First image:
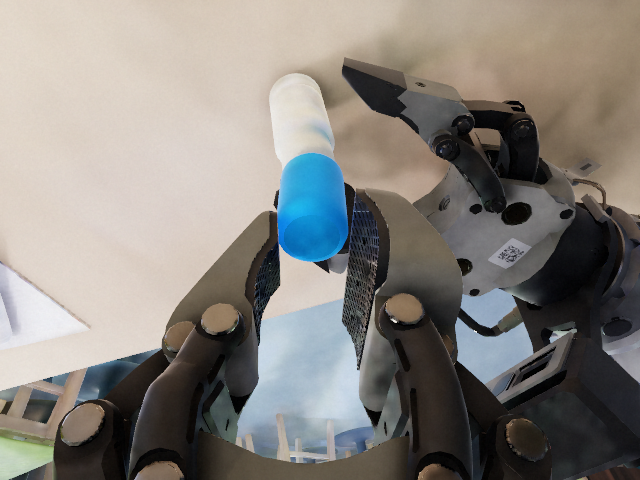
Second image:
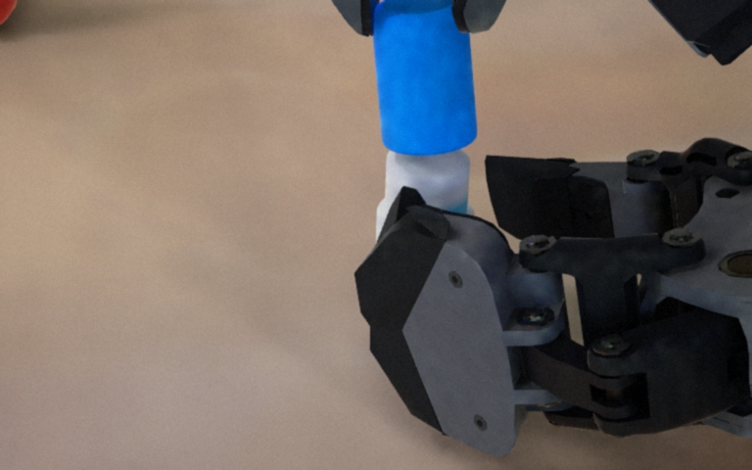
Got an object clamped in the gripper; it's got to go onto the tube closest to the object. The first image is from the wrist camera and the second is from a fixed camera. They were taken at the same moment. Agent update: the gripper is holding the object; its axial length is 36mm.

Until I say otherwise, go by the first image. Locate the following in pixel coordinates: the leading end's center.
(312, 180)
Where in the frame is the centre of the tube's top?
(310, 171)
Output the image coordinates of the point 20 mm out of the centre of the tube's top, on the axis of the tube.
(316, 204)
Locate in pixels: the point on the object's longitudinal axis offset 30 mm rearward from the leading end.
(311, 226)
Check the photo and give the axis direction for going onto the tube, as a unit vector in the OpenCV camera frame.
[-0.14, -0.73, 0.67]
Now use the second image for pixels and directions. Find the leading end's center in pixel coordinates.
(429, 137)
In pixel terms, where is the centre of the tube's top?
(428, 156)
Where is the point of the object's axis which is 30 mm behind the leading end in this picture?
(420, 25)
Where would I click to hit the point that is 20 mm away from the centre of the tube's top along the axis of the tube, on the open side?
(431, 89)
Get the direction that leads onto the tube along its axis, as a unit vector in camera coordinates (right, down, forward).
[-0.02, 0.83, 0.56]
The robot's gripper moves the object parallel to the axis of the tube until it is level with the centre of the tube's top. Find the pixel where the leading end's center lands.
(428, 157)
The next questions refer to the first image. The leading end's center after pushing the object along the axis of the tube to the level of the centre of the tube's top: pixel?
(310, 171)
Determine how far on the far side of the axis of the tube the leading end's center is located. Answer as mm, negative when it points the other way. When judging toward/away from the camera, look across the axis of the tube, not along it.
+0.2
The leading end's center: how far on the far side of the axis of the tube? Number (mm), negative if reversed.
+0.2
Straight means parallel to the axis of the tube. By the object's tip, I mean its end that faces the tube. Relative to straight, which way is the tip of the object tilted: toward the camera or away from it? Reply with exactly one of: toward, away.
away
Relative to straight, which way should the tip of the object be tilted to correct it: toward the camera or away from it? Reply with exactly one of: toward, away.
toward
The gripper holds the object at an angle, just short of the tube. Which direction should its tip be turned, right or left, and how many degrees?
Left, 6 degrees
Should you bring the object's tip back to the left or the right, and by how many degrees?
The left, 6°
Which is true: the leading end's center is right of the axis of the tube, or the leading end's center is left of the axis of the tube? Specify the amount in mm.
0.0 mm
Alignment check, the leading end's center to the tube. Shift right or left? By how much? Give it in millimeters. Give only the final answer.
0.0 mm
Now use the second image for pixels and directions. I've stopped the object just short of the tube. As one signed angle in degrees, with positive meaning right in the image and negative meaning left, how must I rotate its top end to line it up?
7°
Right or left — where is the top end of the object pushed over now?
It is pushed over to the left.
